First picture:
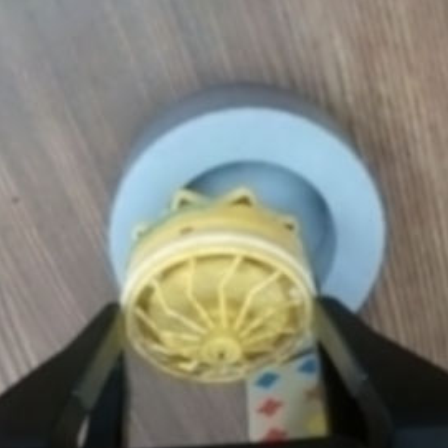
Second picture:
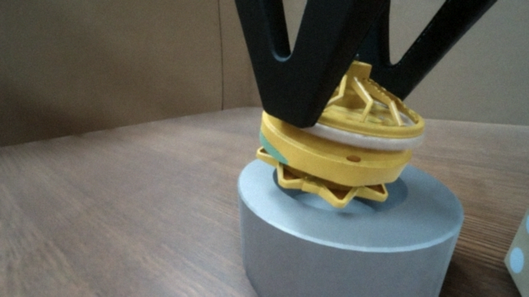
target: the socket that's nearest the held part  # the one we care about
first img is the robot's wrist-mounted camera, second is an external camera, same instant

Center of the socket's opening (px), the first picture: (248, 245)
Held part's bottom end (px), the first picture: (216, 257)
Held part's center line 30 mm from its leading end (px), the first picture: (220, 334)
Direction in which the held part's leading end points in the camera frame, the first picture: [-0.07, -0.67, 0.74]
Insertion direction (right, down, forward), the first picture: [-0.05, -0.46, 0.89]
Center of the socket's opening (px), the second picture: (334, 175)
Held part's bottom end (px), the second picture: (320, 160)
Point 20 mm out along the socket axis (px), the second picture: (338, 129)
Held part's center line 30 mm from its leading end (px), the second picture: (347, 82)
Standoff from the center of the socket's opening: 9.0 mm
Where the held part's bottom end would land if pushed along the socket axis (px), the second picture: (319, 181)
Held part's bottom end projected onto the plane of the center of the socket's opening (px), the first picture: (216, 244)

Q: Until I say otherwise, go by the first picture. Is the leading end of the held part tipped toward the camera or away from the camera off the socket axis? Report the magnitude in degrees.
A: Toward, 15°

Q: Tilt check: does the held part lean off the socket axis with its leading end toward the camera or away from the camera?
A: Toward

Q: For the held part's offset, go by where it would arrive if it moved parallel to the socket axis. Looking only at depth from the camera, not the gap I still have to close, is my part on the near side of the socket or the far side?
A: It's on the near side.

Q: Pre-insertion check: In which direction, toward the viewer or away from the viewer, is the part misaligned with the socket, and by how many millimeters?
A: Toward the viewer, 1.2 mm
